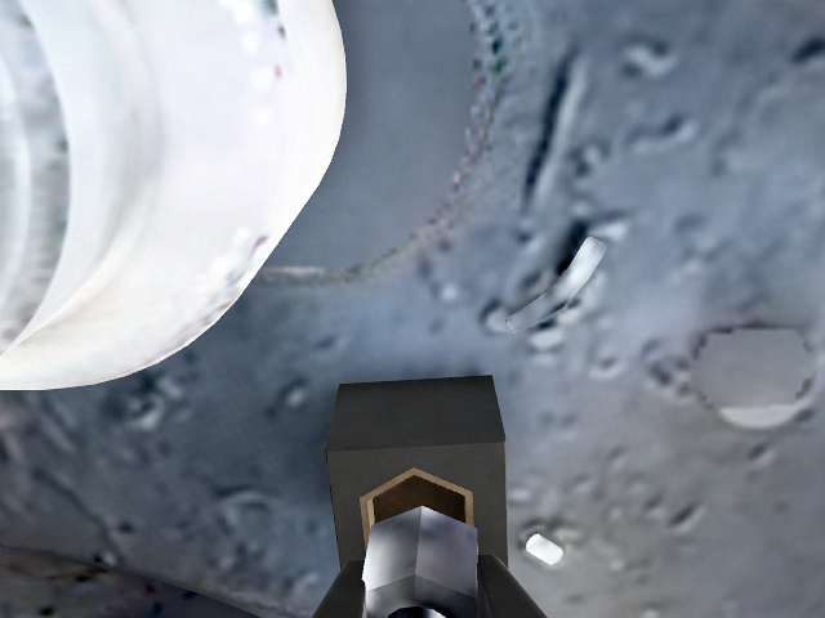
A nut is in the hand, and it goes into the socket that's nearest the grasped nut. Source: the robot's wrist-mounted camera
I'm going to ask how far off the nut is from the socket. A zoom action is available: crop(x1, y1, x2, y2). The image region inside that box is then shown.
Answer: crop(290, 228, 680, 618)
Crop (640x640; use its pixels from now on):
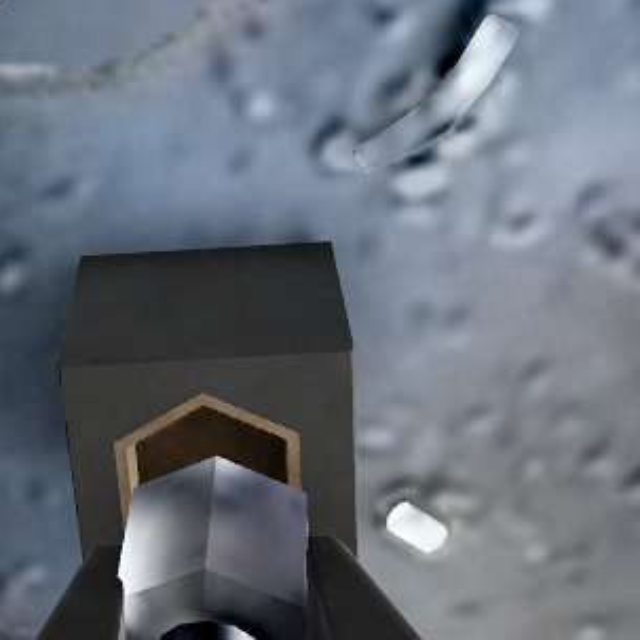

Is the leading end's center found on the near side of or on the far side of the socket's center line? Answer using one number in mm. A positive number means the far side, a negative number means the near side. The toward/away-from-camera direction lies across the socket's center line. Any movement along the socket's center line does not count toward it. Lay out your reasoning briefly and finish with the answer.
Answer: Leading end at x=221, y=523, socket at x=209, y=482
Gap along the axis ≈ 16.3 mm
Pushed straight in, it lands at x=220, y=415
Its miss has a component of 66.6 px to the near side
Scale that way ≈ 8.41 px/mm
Offset = 66.6 / 8.41 = 7.9 mm
Final answer: -7.9

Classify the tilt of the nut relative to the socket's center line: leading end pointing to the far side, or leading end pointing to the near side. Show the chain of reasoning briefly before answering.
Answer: If it were straight, the nut would be seen about 39° from end-on
It's seen about 52° from end-on
Its back end leans 52 - 39 = 13° to the far side, so its leading end points to the near side
Final answer: near side

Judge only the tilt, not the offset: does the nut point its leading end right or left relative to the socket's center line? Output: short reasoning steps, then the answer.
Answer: Leading end at x=221, y=523
10 mm back along its center line: x=212, y=626
If it were straight, that would be at x=222, y=607
The difference has a component of 10.8 px left
At about 12.66 px/mm, that's 10.8 / 12.66 = 0.9 mm
Its back end leans asin(0.9 / 10) = 5° that way, so its leading end points right
Final answer: right
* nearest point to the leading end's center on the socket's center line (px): x=209, y=596
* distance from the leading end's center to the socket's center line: 8.0 mm
